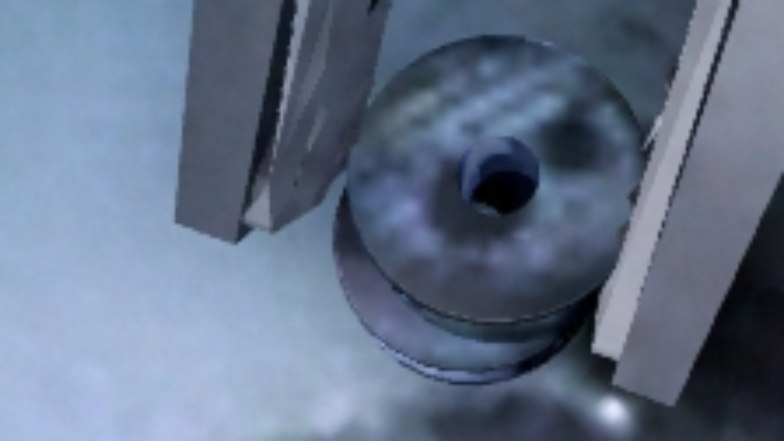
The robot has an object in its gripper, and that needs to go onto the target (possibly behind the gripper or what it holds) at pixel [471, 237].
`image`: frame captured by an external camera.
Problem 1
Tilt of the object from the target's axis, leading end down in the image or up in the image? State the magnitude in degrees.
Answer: Down, 1 deg
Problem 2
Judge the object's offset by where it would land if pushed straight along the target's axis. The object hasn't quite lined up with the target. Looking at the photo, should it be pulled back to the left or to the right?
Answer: It should be pulled back to the left.
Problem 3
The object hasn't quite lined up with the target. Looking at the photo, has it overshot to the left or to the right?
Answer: It has overshot to the right.
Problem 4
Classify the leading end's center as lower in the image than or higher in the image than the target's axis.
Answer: Higher
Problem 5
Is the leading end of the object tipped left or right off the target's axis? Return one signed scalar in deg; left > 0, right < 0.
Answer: -4
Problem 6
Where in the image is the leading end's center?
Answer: (507, 207)
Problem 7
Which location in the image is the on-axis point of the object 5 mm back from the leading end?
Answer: (502, 190)
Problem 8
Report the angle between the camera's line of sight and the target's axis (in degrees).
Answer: 13 deg
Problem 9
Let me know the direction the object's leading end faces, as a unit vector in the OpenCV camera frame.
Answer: [-0.04, 0.22, 0.98]
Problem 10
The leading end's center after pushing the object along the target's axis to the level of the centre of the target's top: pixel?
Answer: (507, 218)
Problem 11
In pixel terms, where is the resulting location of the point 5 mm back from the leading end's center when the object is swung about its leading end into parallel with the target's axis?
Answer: (507, 190)
